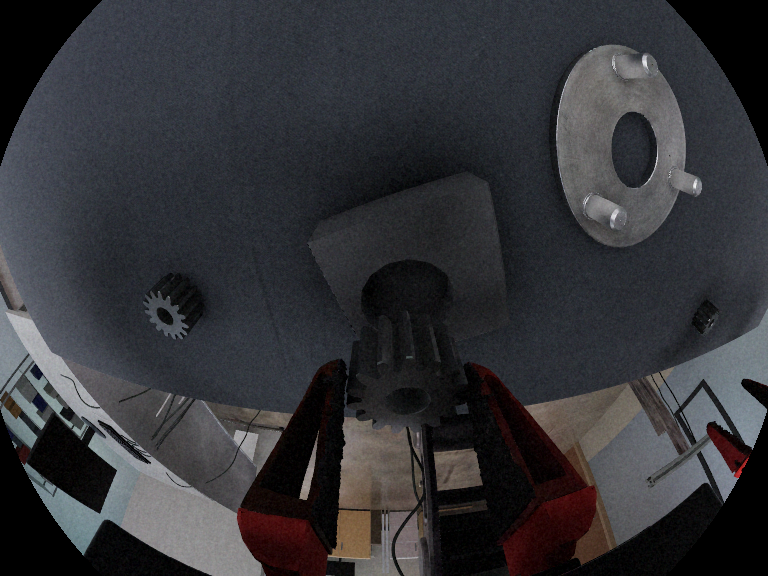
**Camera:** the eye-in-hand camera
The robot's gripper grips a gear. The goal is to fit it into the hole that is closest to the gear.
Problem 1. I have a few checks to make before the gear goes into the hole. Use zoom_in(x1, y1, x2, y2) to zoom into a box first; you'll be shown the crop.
zoom_in(300, 210, 520, 430)
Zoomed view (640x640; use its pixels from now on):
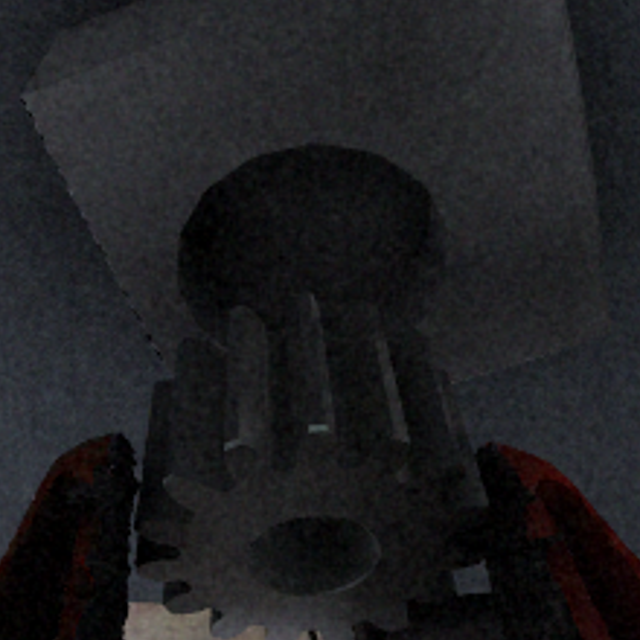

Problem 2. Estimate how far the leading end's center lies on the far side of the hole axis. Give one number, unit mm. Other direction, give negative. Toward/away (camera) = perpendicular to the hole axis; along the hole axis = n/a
3.8

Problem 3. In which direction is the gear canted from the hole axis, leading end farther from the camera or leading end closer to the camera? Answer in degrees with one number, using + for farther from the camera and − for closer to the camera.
4

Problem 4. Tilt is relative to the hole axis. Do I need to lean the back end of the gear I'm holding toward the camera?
No.
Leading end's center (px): (301, 418)
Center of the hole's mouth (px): (314, 268)
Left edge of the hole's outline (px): (177, 283)
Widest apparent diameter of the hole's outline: 274 px
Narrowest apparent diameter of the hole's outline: 224 px
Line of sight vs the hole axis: 35°
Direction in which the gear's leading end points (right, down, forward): [0.00, -0.47, 0.88]
